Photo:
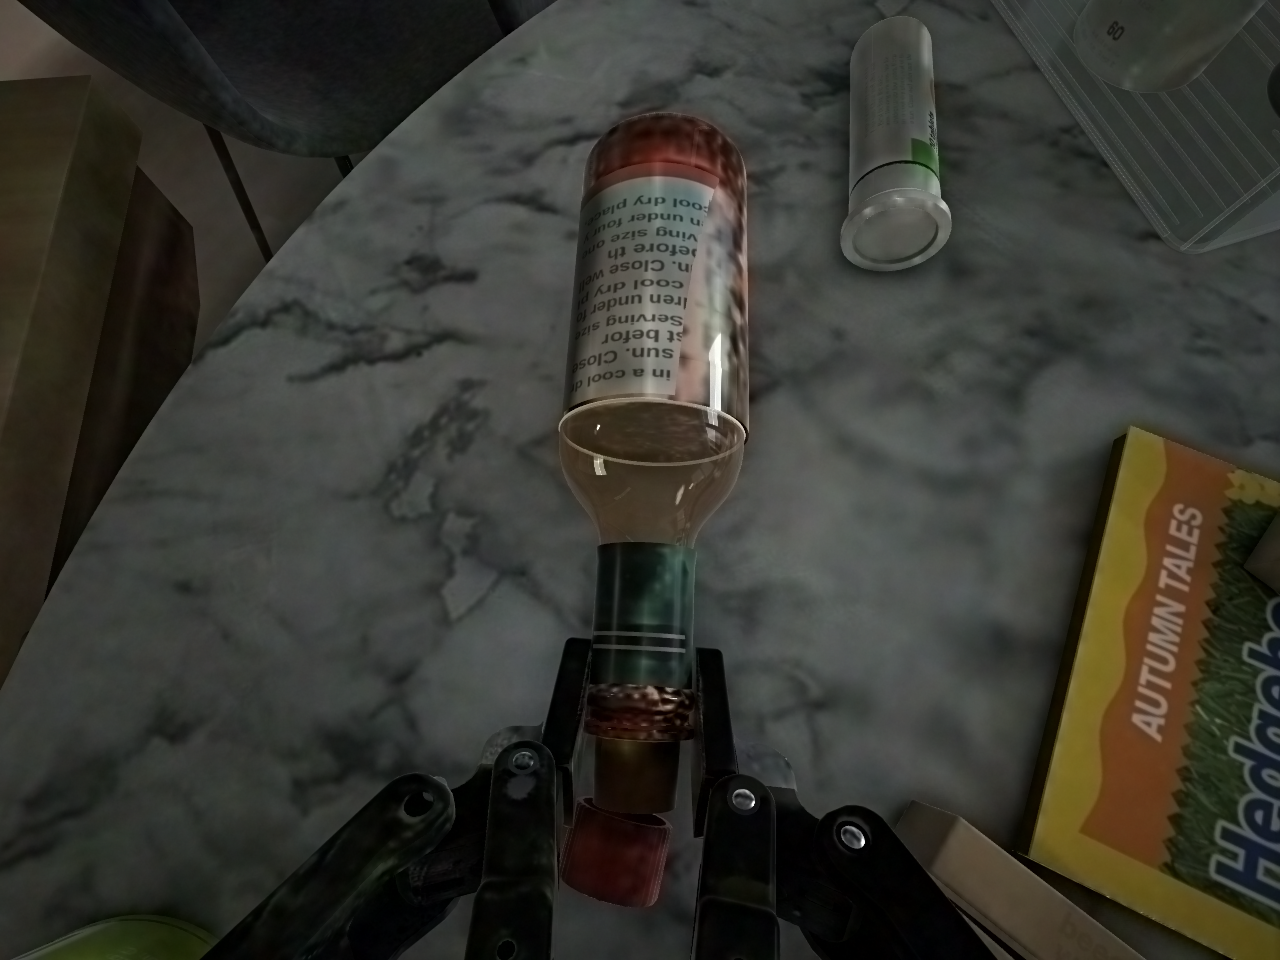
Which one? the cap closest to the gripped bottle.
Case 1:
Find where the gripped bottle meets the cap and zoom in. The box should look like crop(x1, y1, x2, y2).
crop(460, 460, 930, 930)
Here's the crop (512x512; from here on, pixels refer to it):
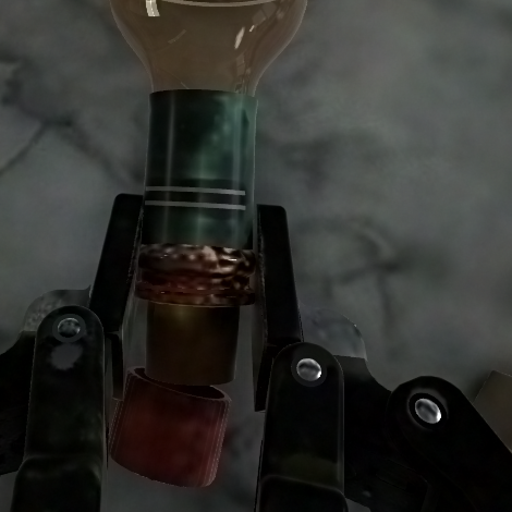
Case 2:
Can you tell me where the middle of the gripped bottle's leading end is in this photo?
(189, 375)
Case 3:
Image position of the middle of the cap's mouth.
(178, 383)
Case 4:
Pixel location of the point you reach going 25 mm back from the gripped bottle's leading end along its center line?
(196, 250)
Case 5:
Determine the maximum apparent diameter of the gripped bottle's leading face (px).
91
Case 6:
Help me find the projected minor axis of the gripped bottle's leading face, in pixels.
20
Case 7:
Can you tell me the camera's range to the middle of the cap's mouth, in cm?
16.6 cm
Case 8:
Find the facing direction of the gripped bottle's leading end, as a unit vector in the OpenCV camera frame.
[-0.05, 0.96, -0.28]
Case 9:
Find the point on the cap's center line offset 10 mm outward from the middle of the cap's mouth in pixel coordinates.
(190, 334)
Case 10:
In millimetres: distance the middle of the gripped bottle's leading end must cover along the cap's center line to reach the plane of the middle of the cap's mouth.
2.7 mm
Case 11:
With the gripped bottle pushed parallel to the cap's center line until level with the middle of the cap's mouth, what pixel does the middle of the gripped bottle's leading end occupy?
(186, 389)
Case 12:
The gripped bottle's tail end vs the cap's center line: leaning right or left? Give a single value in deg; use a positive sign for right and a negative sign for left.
-12
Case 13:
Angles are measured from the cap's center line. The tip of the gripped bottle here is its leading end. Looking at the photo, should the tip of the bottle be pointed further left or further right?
It should be pointed further left.
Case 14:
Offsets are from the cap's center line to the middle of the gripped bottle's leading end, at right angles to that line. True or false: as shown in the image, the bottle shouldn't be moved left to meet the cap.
False
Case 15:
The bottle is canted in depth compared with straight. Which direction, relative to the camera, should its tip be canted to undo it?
Toward the camera
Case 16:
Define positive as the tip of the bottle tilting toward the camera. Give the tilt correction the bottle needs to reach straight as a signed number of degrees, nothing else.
3
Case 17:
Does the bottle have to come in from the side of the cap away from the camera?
No
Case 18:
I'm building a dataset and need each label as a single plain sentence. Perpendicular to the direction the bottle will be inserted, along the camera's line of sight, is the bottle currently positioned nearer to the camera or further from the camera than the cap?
It is positioned nearer to the camera.
